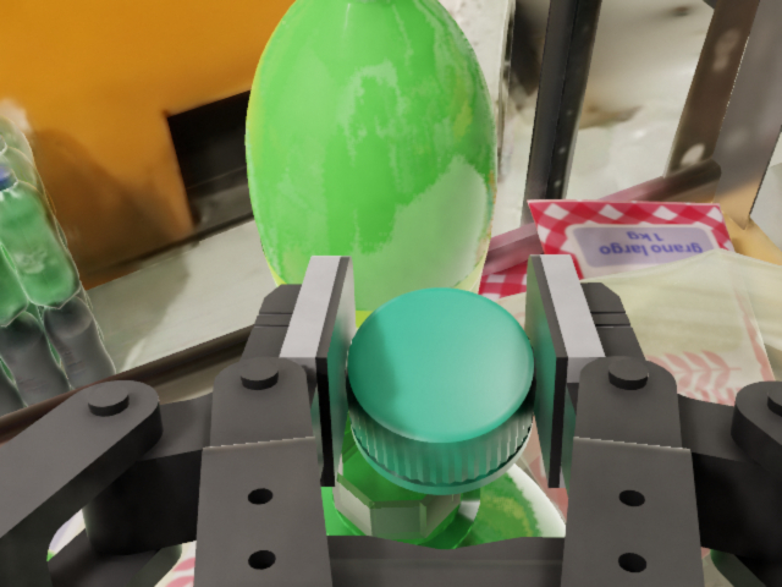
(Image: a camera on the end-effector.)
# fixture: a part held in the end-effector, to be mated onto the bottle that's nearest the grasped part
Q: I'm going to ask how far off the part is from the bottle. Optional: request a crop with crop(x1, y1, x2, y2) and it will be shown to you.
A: crop(210, 187, 610, 587)
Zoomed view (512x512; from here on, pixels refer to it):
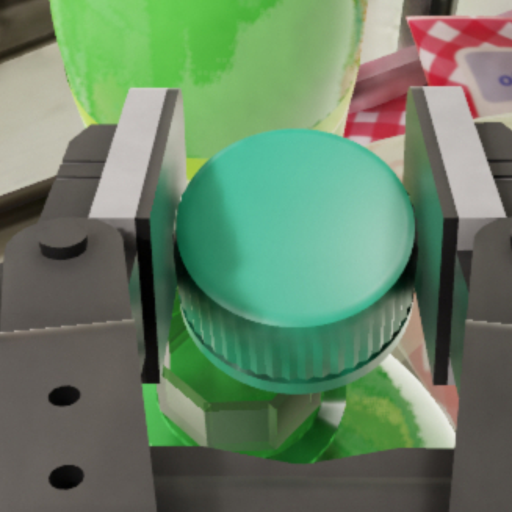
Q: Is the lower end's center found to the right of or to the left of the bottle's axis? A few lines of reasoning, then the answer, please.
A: Lower end at [295, 287], bottle at [237, 334]
Gap along the axis ≈ 15.3 mm
Pushed straight on, it lands at [294, 346]
Its miss has a component of 57.1 px right
Scale that way ≈ 6.9 px/mm
Offset = 57.1 / 6.9 = 8.3 mm
Answer: right
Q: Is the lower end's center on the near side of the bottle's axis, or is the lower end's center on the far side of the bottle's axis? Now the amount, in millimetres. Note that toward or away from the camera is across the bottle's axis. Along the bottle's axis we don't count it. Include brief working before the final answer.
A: Lower end at [295, 287], bottle at [237, 334]
Gap along the axis ≈ 15.3 mm
Pushed straight on, it lands at [294, 346]
Its miss has a component of 11.9 px to the near side
Scale that way ≈ 5.99 px/mm
Offset = 11.9 / 5.99 = 2.0 mm
Answer: 2.0 mm to the near side
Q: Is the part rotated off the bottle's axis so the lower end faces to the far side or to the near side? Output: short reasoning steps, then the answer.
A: Lower end at [295, 287]
10 mm back along its center line: [295, 246]
If it were straight, that would be at [296, 243]
The difference has a component of 3.0 px to the near side
At about 6.37 px/mm, that's 3.0 / 6.37 = 0.5 mm
Its tail end leans asin(0.5 / 10) = 3° that way, so its lower end points to the far side
Answer: far side
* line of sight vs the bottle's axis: 31°
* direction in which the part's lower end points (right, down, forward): [0.05, 0.62, 0.79]
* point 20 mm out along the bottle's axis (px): [233, 255]
